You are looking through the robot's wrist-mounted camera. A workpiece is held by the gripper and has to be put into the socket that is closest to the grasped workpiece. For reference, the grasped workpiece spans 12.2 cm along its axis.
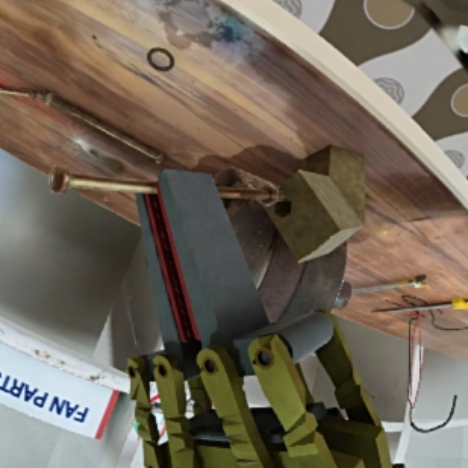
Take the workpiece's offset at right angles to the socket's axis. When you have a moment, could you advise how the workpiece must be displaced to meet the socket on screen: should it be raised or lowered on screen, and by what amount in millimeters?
Lowered, 6.1 mm

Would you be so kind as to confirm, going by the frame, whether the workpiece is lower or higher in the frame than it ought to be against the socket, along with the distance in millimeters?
Higher, 6.1 mm

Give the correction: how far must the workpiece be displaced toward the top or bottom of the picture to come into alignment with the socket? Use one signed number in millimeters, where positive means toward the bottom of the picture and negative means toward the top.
+6.1 mm

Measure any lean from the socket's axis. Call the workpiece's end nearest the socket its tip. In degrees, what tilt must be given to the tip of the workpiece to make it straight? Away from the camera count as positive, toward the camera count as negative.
+5°

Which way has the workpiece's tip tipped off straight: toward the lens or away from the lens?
Toward the lens, by 5°.

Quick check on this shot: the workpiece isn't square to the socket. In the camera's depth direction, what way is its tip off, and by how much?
Toward the camera, 5°
